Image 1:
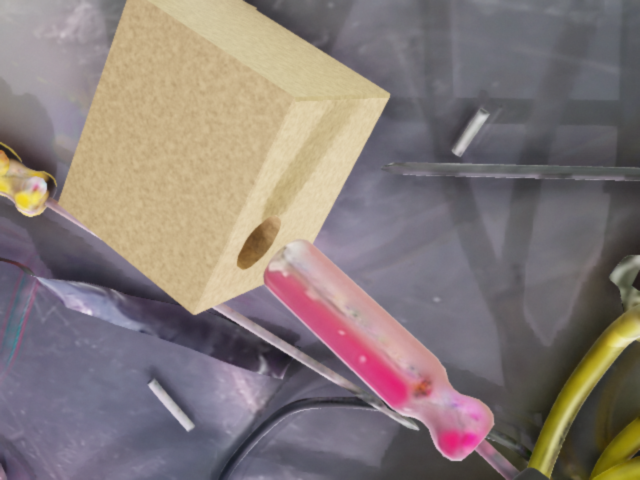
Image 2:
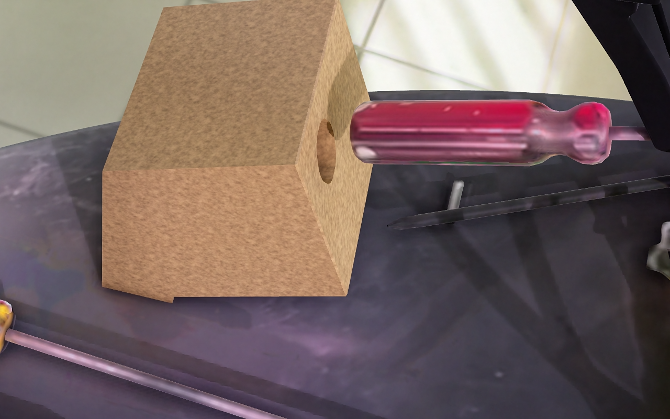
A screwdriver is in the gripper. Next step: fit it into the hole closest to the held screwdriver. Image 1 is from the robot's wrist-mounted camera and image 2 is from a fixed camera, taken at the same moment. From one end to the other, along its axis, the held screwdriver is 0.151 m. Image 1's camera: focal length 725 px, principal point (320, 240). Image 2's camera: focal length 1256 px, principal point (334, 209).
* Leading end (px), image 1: (278, 255)
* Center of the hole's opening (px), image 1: (259, 242)
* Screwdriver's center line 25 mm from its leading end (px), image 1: (347, 320)
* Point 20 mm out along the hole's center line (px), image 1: (316, 285)
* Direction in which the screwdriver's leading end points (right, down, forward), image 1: [-0.71, -0.64, 0.29]
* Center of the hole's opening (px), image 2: (326, 151)
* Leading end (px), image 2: (353, 132)
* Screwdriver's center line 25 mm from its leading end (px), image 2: (443, 132)
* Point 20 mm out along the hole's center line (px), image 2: (398, 148)
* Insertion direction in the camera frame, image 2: [-0.96, 0.02, 0.29]
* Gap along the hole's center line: 8.2 mm
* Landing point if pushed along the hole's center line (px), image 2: (324, 133)
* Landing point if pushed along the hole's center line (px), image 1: (254, 237)
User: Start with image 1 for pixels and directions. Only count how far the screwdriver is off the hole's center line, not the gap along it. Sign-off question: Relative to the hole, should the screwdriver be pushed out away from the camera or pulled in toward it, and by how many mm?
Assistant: Out away from the camera, 5.0 mm
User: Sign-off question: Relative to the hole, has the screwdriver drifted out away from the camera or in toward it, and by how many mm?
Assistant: In toward the camera, 5.0 mm
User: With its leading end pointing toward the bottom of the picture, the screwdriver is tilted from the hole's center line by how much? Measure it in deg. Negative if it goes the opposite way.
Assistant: -6
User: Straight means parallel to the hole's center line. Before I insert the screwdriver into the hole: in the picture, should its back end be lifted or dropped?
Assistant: Lifted
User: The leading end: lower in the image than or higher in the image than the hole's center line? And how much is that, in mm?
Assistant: 0.3 mm higher
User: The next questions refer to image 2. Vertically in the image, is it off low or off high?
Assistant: High
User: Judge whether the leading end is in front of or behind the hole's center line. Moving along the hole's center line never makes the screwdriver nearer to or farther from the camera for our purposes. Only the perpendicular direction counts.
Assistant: In front
